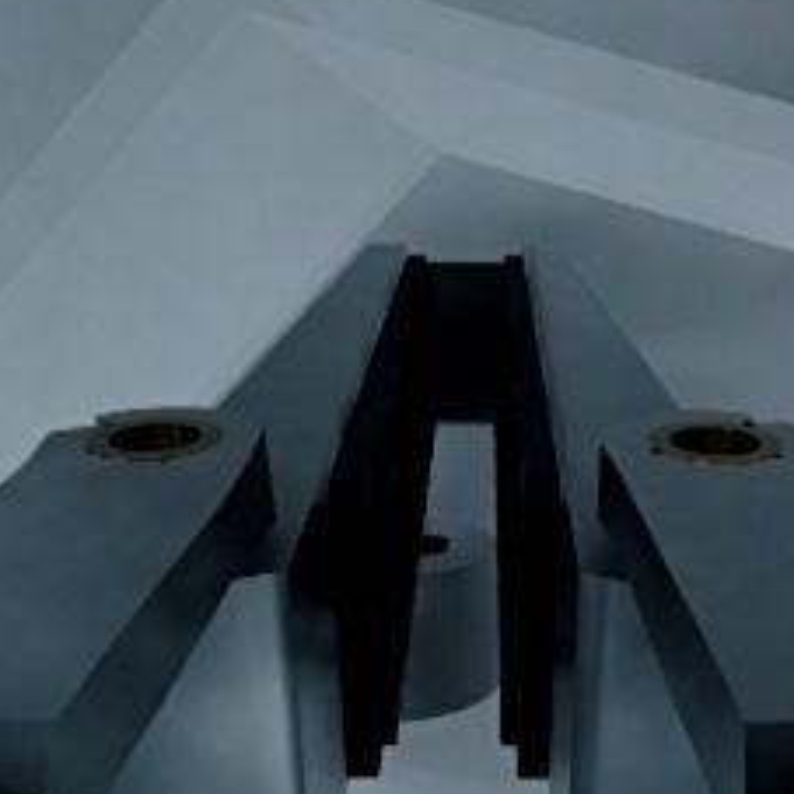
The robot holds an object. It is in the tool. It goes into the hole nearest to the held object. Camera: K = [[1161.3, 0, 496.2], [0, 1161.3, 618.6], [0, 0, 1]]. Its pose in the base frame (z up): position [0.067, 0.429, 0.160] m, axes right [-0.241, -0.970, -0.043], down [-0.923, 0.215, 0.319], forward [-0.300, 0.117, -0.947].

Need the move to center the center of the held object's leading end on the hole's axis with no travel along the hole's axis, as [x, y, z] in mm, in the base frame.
[2.2, 9.2, 8.3]

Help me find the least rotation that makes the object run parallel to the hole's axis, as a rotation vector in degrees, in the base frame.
[-3, -10, 0]

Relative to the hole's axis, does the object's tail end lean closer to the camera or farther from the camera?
farther

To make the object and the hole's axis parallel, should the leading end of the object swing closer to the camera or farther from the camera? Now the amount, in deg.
11° farther

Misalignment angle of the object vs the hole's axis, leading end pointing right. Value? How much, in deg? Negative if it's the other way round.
-1

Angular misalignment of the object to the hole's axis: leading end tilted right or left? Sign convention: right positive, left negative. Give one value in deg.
-1

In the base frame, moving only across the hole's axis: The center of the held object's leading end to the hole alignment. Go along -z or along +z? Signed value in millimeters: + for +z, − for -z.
8.3

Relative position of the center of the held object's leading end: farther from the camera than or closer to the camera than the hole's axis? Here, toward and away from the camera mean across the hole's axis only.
farther

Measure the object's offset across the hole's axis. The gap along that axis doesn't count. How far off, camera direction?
7.3 mm too far from the camera.

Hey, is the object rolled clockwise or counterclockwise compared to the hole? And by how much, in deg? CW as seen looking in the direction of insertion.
2° counterclockwise

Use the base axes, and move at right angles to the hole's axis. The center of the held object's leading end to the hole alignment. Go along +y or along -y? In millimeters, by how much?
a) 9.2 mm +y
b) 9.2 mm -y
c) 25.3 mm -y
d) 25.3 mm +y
a

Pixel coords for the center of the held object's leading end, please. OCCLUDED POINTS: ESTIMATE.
(466, 426)

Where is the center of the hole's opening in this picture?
(382, 544)

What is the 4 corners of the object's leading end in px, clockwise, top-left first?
(403, 425), (527, 425), (525, 427), (408, 427)

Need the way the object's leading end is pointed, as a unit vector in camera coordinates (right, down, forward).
[0.00, 0.99, 0.14]

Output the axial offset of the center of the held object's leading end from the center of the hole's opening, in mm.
12.6

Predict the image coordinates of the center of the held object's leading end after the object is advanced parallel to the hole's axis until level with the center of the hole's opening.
(467, 527)

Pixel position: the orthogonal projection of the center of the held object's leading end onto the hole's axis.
(378, 438)
